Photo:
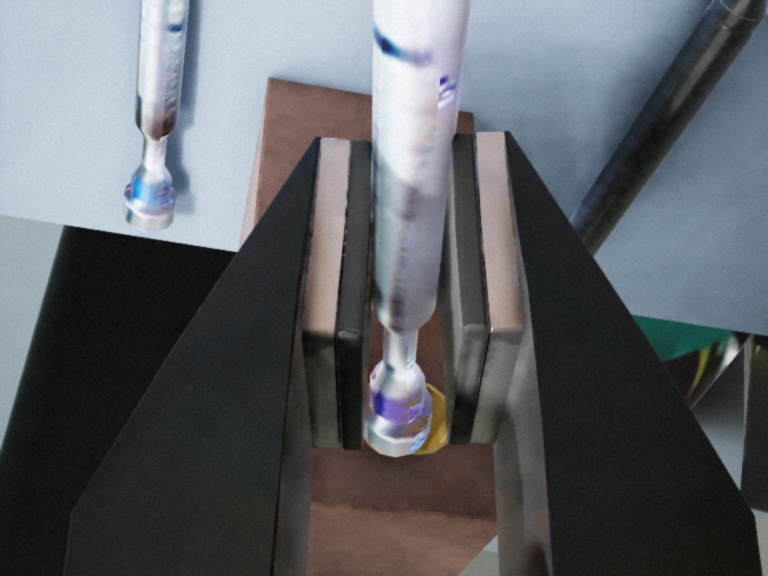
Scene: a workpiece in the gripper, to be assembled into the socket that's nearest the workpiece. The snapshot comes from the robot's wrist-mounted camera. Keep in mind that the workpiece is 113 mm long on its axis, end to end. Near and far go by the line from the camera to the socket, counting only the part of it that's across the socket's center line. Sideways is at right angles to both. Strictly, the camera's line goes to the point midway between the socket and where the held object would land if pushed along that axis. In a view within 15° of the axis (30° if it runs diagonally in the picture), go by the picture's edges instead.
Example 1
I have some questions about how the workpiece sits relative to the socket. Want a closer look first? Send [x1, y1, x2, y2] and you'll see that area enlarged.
[210, 240, 530, 560]
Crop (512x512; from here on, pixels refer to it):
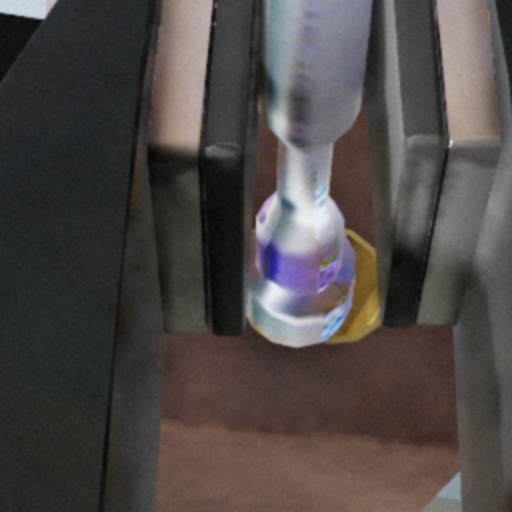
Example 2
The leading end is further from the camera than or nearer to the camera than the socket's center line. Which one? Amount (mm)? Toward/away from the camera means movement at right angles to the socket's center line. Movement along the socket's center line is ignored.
11.4 mm nearer
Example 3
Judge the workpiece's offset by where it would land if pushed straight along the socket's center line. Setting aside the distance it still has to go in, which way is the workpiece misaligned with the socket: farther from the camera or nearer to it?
Nearer
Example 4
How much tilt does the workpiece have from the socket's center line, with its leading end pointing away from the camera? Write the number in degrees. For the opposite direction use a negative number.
+7.5
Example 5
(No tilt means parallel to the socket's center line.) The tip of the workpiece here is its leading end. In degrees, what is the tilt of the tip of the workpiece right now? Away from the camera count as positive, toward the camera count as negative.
+7.5°
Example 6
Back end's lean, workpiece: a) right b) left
b
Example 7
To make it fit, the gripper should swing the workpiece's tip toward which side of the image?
Left
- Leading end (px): (296, 295)
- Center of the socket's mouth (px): (326, 281)
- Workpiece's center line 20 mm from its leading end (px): (301, 191)
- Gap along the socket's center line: 14.1 mm
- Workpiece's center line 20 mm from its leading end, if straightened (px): (354, 188)
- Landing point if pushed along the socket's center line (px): (262, 356)
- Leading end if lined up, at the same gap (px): (363, 216)
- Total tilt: 12.9°
